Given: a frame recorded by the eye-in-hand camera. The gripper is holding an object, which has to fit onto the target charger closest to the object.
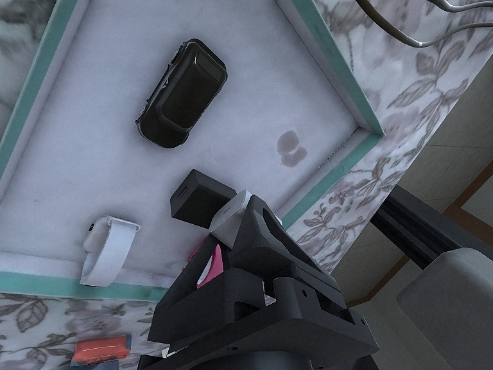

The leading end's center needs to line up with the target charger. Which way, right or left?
left

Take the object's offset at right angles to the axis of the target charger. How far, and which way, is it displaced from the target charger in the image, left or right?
31 mm right

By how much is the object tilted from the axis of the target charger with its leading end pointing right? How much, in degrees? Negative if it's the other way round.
+21

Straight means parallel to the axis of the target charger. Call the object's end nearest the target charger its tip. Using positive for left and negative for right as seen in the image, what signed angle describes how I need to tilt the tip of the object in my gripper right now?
21°

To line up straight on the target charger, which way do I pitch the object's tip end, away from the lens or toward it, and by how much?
Toward the lens, 14°

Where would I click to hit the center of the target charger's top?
(209, 212)

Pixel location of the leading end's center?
(247, 215)

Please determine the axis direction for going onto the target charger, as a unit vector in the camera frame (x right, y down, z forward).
[-0.33, -0.57, 0.75]

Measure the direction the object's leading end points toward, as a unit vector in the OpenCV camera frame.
[0.07, -0.48, 0.87]

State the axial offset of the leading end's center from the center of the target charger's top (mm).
17 mm

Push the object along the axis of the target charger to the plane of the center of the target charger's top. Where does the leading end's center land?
(241, 203)
